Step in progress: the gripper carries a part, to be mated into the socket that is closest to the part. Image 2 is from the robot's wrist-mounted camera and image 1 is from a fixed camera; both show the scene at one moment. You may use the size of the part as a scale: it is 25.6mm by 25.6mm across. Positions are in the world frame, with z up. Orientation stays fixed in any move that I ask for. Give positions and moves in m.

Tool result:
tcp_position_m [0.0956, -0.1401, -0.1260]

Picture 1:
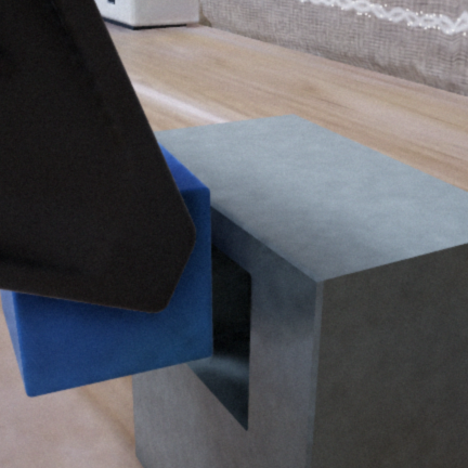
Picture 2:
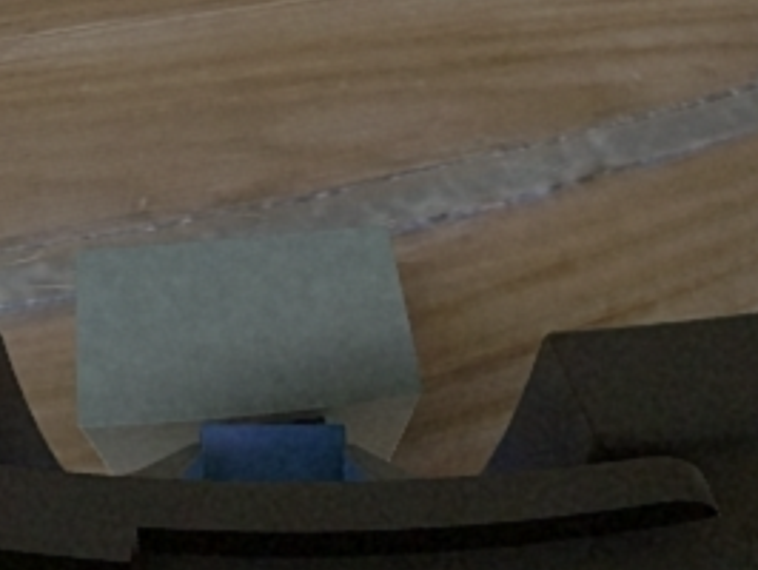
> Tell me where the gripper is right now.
[0.0956, -0.1401, -0.1260]
